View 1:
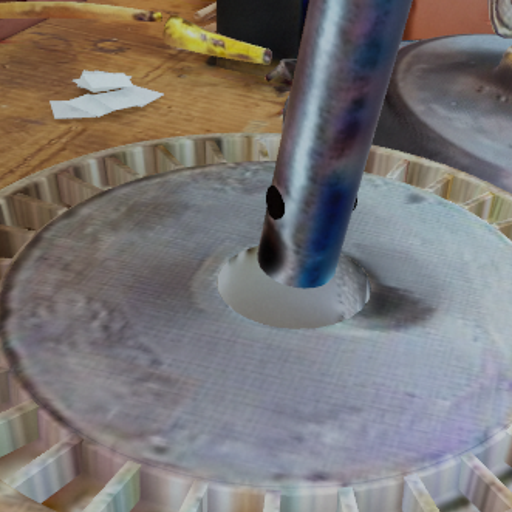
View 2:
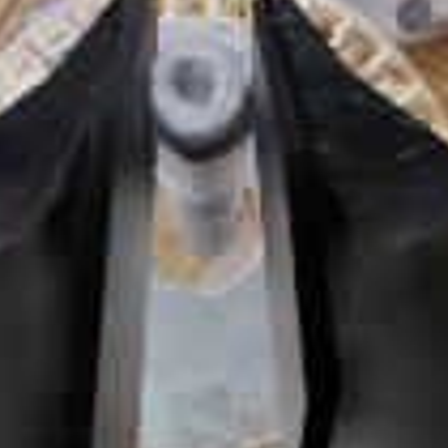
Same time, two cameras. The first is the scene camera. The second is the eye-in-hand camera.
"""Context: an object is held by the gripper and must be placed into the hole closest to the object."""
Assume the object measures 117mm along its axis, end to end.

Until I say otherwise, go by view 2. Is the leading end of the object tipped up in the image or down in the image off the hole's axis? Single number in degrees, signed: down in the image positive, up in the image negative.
6
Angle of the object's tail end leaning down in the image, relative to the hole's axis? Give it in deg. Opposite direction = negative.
-6
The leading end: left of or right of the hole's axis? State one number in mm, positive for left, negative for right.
0.0
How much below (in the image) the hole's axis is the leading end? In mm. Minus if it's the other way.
-0.3
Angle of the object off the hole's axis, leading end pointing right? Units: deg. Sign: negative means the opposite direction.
7
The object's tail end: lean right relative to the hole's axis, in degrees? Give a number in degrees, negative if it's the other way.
-7
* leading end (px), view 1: (296, 263)
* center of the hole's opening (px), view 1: (295, 282)
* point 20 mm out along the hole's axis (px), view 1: (300, 183)
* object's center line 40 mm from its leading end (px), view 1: (347, 54)
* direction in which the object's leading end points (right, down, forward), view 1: [-0.29, 0.74, 0.61]
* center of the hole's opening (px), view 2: (205, 228)
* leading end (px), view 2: (207, 225)
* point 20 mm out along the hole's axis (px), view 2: (216, 224)
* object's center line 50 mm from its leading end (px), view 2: (204, 182)
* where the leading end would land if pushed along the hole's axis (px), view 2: (205, 226)
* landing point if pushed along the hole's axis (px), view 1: (295, 283)
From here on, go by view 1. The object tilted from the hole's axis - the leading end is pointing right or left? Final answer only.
left
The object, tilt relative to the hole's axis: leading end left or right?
left
